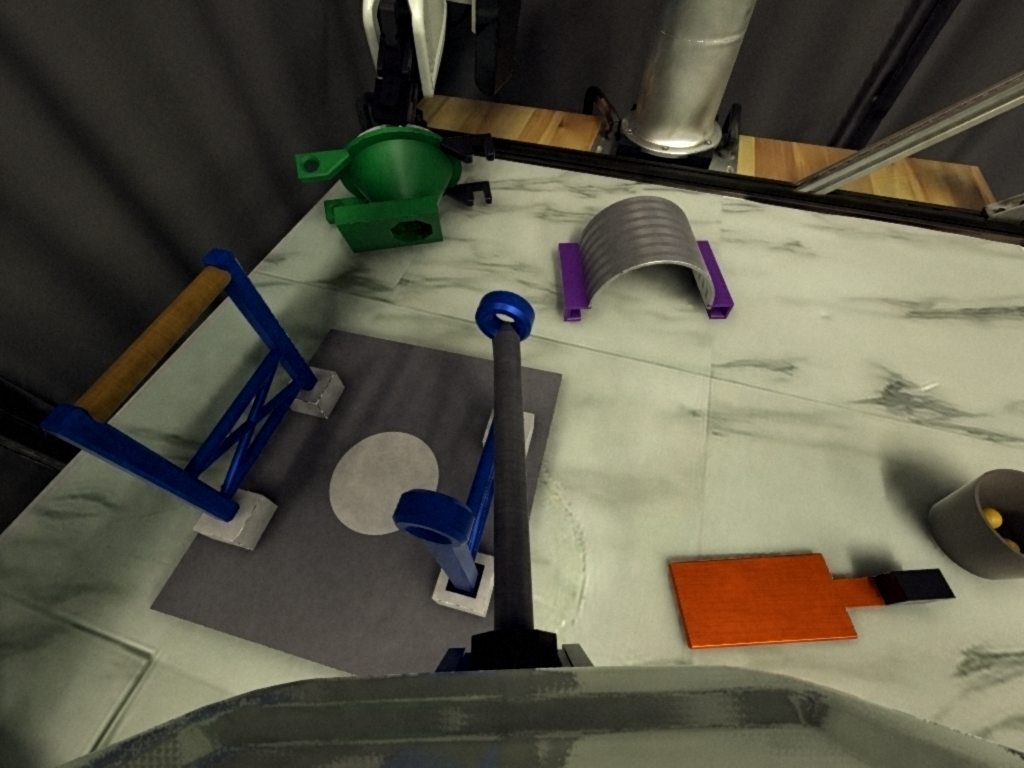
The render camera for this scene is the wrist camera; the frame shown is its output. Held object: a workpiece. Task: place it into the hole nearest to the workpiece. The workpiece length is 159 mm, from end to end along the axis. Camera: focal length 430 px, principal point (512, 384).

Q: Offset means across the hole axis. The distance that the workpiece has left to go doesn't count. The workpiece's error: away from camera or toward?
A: Toward the camera.
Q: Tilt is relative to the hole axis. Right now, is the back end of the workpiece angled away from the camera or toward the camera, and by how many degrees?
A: Toward the camera, 6 degrees
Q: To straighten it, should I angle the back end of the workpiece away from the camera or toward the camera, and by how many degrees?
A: Away from the camera, 6 degrees
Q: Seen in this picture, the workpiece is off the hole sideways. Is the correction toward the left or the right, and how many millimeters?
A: Toward the left, 2 mm
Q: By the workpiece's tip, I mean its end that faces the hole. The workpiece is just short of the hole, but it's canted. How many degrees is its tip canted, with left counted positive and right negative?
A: +15°
